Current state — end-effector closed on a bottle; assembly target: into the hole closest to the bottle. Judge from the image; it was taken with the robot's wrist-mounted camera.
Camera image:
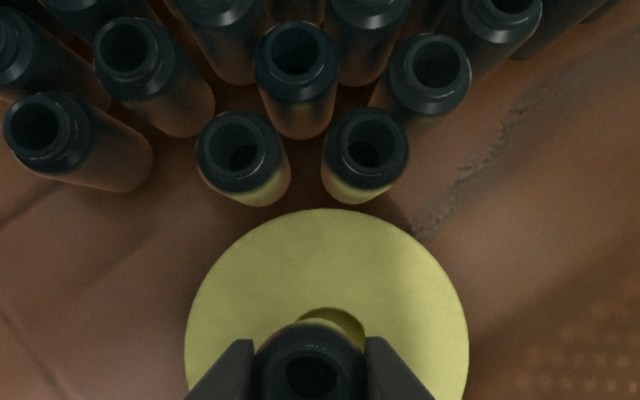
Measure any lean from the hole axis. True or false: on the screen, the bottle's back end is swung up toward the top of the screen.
True
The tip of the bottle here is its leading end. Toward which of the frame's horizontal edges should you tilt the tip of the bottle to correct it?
Toward the top edge
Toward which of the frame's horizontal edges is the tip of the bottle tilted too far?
Toward the bottom edge
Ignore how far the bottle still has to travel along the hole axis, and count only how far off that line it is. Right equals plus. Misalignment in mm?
-3 mm
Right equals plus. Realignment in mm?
3 mm
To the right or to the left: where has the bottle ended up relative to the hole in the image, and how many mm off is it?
To the left, 3 mm
